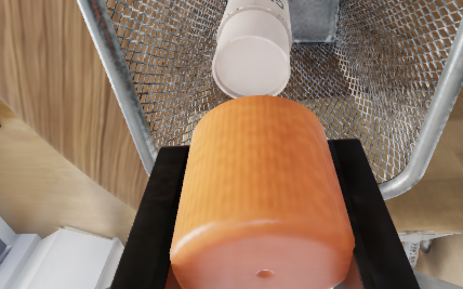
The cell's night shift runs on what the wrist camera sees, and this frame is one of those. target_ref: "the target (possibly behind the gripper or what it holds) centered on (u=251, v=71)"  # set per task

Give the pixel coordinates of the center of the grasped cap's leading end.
(259, 146)

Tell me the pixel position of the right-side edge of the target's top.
(290, 75)

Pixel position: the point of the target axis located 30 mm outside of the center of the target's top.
(242, 143)

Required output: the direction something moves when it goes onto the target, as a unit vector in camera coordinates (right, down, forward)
[0.01, -0.60, 0.80]

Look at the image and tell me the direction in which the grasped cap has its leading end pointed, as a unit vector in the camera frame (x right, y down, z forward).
[-0.06, -0.61, 0.79]

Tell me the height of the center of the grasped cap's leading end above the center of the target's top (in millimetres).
33 mm

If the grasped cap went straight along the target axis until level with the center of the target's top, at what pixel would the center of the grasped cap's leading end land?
(263, 66)

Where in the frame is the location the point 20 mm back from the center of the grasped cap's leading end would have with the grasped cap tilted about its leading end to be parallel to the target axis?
(254, 242)

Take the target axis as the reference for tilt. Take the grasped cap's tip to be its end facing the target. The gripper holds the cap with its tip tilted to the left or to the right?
The tip is tilted to the left.

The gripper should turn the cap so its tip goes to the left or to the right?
So the tip goes to the right.

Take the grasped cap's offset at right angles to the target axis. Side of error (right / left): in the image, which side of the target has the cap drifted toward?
Right

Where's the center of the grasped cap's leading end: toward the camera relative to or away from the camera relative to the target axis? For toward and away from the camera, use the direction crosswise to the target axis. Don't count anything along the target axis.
Toward
